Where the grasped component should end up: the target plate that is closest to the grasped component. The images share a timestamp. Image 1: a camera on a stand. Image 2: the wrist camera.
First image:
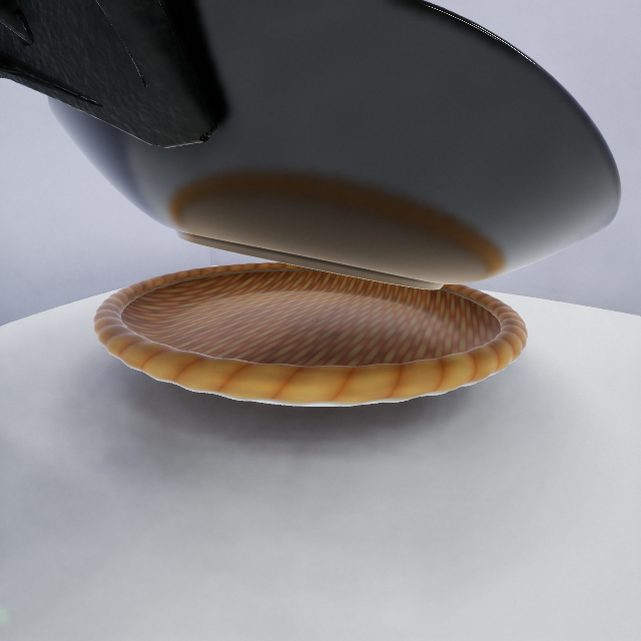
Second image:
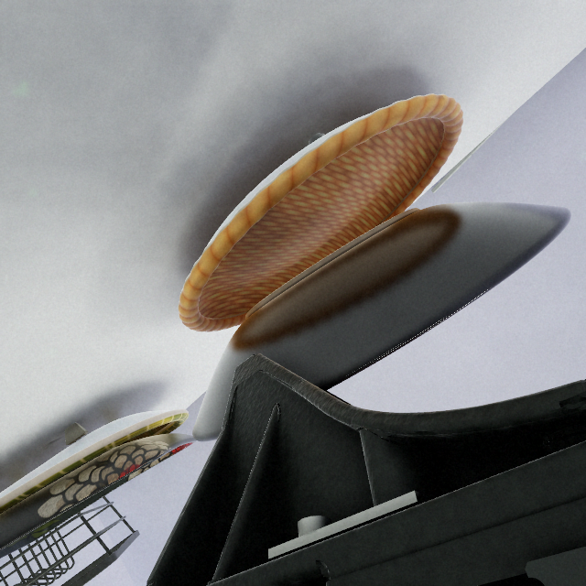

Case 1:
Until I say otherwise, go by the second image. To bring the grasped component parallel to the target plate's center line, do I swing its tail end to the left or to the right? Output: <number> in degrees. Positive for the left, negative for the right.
-4.9
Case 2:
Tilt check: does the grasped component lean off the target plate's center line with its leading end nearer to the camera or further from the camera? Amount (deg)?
Nearer, 8.5°
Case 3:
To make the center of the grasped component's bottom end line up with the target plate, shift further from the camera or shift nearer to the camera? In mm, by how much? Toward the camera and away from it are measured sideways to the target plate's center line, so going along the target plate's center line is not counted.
Further, 10.4 mm
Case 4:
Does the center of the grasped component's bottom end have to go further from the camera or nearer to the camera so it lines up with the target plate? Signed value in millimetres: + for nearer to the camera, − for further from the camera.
-10.4
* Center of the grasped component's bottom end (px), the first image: (309, 257)
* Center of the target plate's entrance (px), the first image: (313, 285)
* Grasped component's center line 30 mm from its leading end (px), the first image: (325, 184)
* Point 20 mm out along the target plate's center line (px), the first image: (315, 240)
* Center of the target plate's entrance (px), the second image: (327, 239)
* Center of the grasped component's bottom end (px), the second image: (329, 263)
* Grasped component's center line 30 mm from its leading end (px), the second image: (359, 312)
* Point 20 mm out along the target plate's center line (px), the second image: (348, 267)
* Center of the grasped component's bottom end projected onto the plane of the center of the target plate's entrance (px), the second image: (313, 243)
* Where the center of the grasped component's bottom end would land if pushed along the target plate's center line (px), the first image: (308, 291)
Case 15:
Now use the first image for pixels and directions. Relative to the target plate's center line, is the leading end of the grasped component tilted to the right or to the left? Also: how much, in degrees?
Left, 9.4°
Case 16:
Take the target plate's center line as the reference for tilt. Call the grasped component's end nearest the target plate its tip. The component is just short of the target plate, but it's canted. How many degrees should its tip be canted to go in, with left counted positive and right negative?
-9.4°
